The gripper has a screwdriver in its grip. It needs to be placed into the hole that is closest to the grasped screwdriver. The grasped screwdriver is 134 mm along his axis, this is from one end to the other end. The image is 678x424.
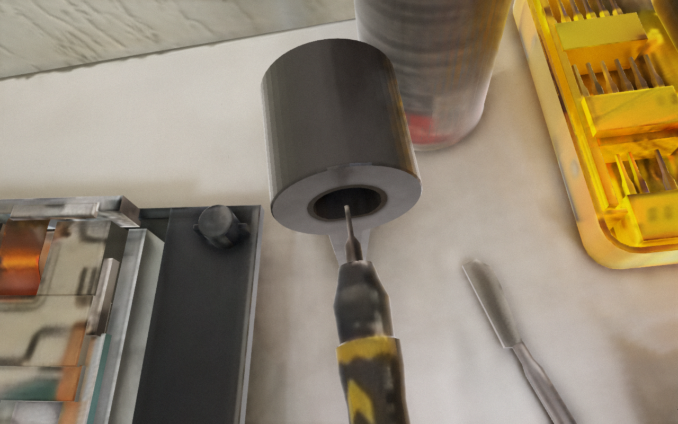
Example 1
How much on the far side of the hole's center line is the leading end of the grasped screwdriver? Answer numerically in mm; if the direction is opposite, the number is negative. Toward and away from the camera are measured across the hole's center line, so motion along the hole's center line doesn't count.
-2
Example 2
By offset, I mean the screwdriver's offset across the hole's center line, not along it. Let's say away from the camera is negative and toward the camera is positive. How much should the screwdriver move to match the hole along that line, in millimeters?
-2 mm
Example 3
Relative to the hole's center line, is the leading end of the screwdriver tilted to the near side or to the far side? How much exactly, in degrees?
0°
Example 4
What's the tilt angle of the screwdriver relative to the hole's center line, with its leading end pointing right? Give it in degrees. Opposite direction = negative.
1
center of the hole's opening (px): (347, 204)
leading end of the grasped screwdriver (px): (346, 206)
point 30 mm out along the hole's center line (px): (365, 315)
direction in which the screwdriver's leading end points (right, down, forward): [-0.13, -0.90, 0.42]
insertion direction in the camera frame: [-0.14, -0.90, 0.42]
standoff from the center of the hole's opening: 1 mm
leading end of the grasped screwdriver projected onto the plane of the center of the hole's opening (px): (345, 201)
